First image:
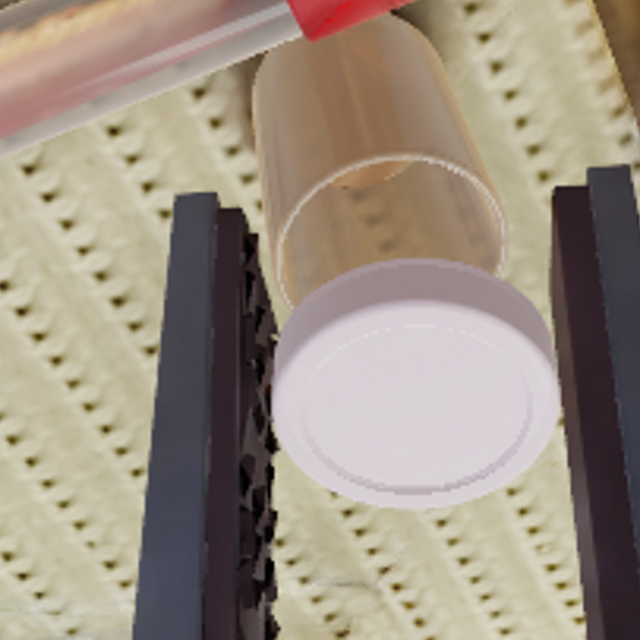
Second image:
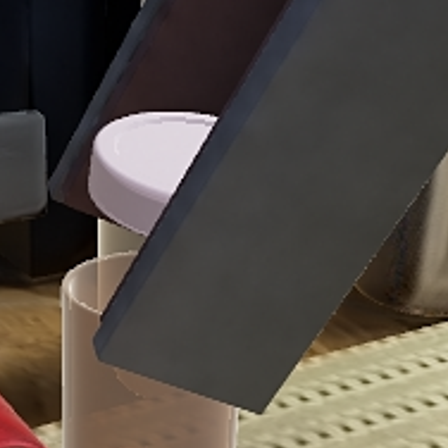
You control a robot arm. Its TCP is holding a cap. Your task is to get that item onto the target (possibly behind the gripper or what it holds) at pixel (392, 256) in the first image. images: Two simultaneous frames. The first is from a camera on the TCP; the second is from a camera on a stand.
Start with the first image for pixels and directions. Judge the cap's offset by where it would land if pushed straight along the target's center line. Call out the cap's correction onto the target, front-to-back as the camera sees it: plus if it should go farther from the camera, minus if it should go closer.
-4.1 mm
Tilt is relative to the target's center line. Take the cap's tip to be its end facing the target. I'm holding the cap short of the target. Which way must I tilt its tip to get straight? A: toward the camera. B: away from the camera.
B
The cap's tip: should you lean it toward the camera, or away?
away
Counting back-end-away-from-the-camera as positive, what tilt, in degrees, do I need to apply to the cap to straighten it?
-3 degrees
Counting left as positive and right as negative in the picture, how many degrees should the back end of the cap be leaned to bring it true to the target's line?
-10°
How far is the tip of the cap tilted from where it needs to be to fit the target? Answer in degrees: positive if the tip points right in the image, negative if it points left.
+10°
